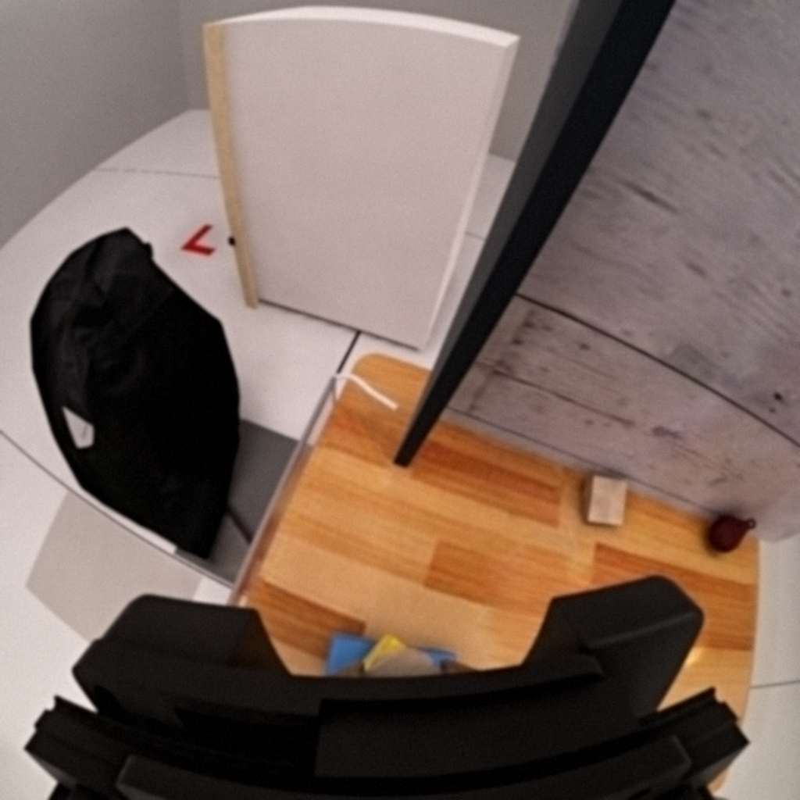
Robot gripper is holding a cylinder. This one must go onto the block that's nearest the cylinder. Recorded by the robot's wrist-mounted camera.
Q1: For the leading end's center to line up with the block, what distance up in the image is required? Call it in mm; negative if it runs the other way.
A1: -2.8
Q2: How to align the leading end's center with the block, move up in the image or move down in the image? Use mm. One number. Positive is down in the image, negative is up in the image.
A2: 2.8
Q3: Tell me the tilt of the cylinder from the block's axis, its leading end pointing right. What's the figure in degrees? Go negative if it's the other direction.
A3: 7.0
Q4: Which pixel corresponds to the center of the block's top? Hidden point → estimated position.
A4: [400, 685]
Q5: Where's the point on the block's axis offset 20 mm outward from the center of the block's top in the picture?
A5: [407, 693]
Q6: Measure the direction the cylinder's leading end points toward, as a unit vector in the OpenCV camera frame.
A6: [0.00, 0.53, 0.85]
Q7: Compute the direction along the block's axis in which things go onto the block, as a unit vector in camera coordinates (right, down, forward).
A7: [-0.12, 0.51, 0.85]
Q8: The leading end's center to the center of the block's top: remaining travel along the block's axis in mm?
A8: Unclear when looking along the axis: probably 0 to 10 mm. A look from the side would help.
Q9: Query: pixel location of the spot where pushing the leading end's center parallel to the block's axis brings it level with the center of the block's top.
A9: [401, 679]
